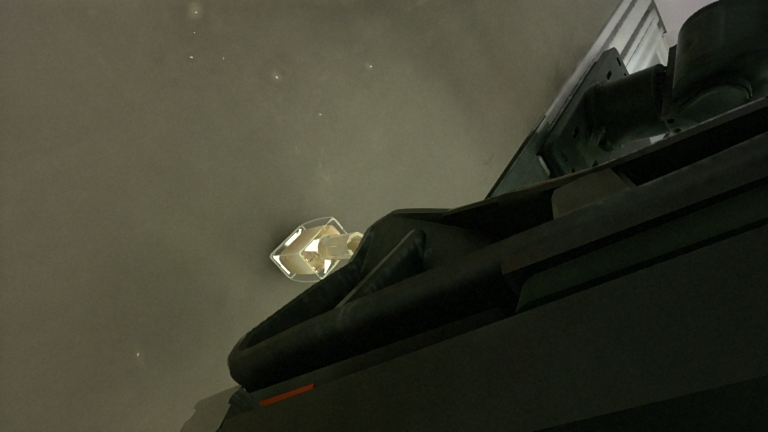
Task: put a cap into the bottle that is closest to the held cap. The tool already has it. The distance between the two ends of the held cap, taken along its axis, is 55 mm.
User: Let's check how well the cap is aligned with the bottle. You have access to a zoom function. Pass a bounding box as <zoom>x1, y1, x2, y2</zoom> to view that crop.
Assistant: <zoom>300, 190, 400, 290</zoom>
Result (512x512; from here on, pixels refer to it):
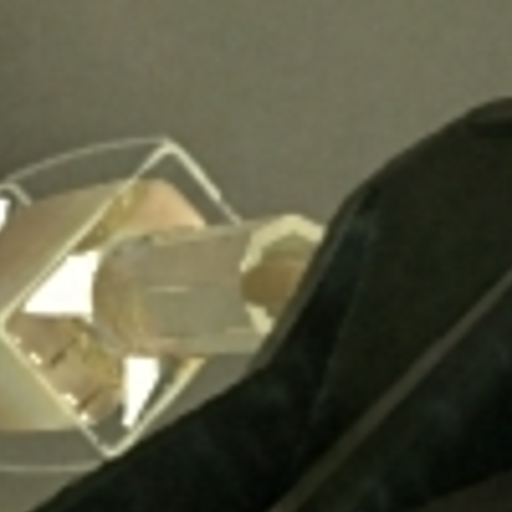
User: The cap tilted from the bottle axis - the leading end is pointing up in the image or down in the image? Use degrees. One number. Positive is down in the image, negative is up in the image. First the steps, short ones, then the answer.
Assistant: Leading end at (247, 281)
10 mm back along its center line: (309, 285)
If it were straight, that would be at (314, 273)
The difference has a component of 11.4 px down in the image
At about 12.92 px/mm, that's 11.4 / 12.92 = 0.9 mm
Its tail end leans asin(0.9 / 10) = 5° that way, so its leading end points up in the image
Answer: -5
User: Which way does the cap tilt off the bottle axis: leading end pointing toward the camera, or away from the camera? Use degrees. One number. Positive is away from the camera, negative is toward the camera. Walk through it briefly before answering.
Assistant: Leading end at (247, 281)
10 mm back along its center line: (309, 285)
If it were straight, that would be at (314, 273)
The difference has a component of 6.4 px toward the camera
At about 10.82 px/mm, that's 6.4 / 10.82 = 0.6 mm
Its tail end leans asin(0.6 / 10) = 3° that way, so its leading end points away from the camera
Answer: 3
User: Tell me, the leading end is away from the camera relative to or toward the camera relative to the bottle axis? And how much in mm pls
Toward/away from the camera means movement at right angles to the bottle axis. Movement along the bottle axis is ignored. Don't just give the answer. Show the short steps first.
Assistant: Leading end at (247, 281), bottle at (295, 280)
Gap along the axis ≈ 2.0 mm
Pushed straight in, it lands at (234, 282)
Its miss has a component of 60.4 px toward the camera
Scale that way ≈ 10.26 px/mm
Offset = 60.4 / 10.26 = 5.9 mm
Answer: Toward, 5.9 mm
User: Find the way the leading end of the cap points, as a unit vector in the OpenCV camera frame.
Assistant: [-0.55, 0.02, 0.84]
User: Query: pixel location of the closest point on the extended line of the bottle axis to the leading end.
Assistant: (308, 279)
